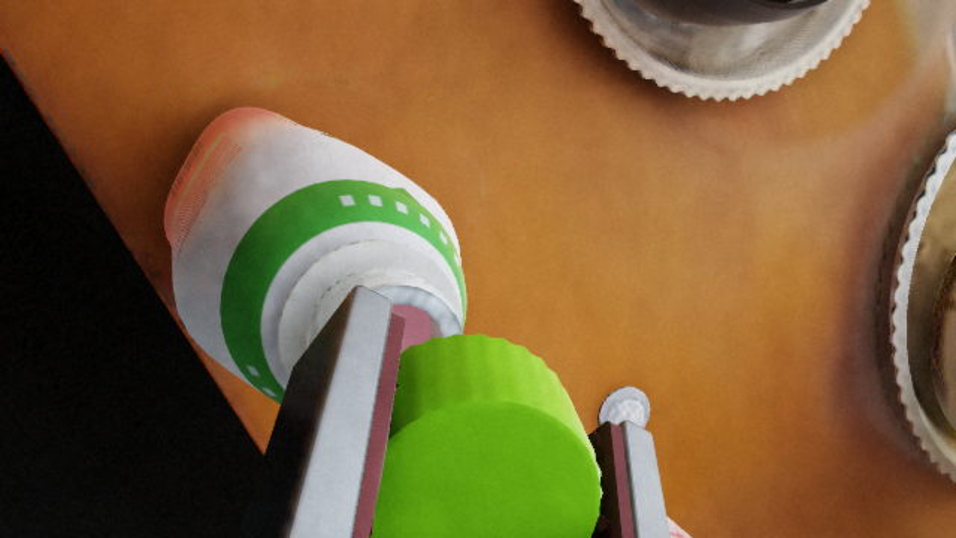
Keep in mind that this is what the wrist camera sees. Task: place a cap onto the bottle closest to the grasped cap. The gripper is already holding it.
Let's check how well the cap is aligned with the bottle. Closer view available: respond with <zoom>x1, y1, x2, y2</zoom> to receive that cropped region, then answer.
<zoom>200, 68, 670, 538</zoom>
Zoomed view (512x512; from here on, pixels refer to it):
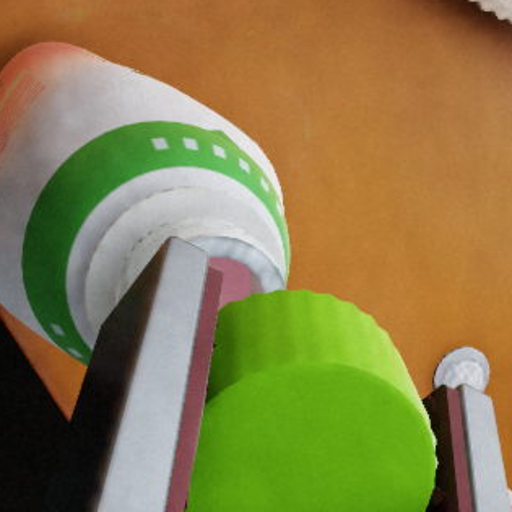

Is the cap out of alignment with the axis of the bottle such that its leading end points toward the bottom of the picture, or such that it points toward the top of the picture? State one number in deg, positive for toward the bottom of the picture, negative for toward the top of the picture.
-7.1

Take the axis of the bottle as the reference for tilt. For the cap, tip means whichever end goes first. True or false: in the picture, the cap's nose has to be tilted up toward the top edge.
False

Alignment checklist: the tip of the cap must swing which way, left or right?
left

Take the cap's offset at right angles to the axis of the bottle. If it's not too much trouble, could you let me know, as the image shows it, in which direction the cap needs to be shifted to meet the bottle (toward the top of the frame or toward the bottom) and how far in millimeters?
Toward the top of the frame, 1 mm

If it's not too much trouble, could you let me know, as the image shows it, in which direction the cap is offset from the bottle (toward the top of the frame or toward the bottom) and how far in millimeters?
Toward the bottom of the frame, 1 mm
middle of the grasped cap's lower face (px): [282, 405]
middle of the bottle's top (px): [212, 315]
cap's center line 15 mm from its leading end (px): [301, 478]
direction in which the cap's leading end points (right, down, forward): [-0.16, -0.35, 0.92]
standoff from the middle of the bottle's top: 33 mm
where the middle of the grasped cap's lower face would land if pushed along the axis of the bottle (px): [211, 320]
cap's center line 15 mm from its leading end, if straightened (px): [327, 459]
